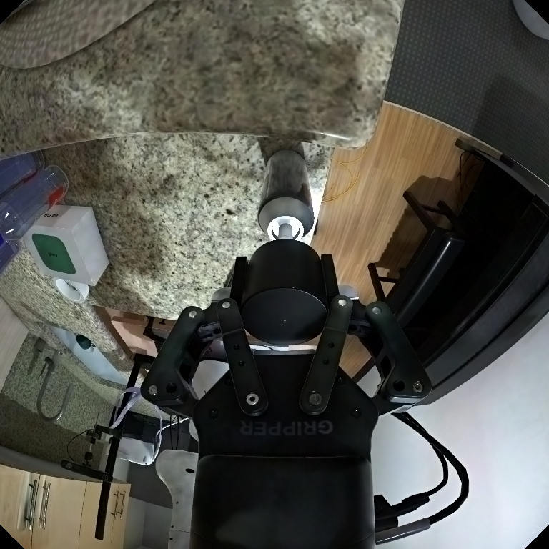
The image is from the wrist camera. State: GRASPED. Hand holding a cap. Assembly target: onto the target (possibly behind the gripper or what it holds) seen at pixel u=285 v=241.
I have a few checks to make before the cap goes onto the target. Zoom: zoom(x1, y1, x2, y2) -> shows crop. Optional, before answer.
zoom(240, 200, 360, 320)
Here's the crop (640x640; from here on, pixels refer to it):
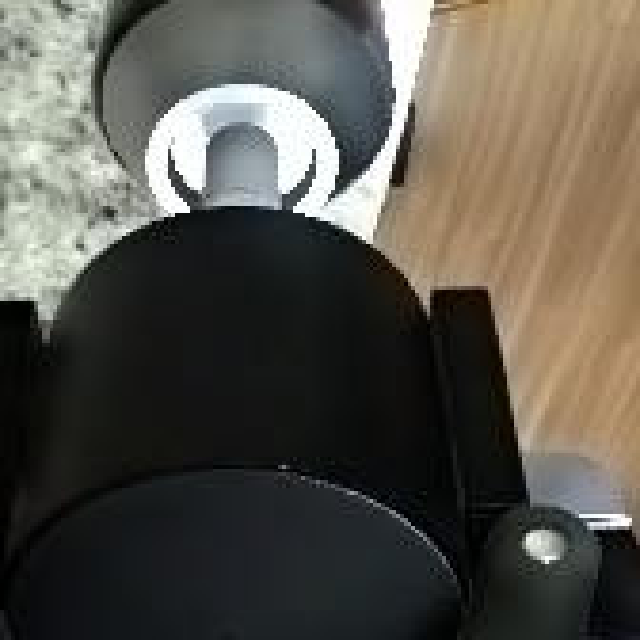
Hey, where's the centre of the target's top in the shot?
[240, 219]
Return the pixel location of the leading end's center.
[241, 371]
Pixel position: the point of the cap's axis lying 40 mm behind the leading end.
[234, 596]
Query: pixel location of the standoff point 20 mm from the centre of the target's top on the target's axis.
[239, 307]
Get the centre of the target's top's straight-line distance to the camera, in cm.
20.4 cm
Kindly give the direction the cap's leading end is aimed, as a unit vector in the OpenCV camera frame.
[0.05, -0.63, 0.77]
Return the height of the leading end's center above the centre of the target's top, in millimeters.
32.2 mm
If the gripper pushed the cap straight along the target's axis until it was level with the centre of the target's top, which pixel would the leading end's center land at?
[244, 221]
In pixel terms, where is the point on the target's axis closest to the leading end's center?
[238, 368]
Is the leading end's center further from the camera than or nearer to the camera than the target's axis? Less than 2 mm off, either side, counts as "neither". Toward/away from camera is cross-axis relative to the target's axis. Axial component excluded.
neither
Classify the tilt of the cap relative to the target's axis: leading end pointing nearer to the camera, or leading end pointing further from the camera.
Further
